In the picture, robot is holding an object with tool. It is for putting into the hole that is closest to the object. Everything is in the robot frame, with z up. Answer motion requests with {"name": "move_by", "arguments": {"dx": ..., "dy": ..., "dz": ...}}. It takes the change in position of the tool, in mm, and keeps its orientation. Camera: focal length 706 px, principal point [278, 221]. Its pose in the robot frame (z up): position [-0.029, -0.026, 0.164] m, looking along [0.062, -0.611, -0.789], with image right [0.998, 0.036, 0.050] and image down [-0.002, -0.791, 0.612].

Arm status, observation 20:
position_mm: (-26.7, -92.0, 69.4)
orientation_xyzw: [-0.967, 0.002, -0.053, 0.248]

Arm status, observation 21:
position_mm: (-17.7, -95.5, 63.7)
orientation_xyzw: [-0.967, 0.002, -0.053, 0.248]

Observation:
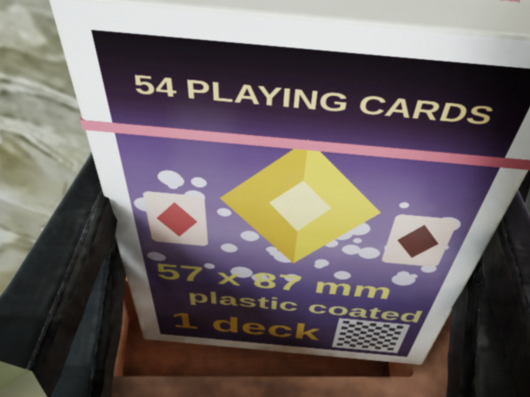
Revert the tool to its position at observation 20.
{"name": "move_by", "arguments": {"dx": -9.0, "dy": 3.5, "dz": 5.7}}
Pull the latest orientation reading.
[-0.967, 0.002, -0.053, 0.248]
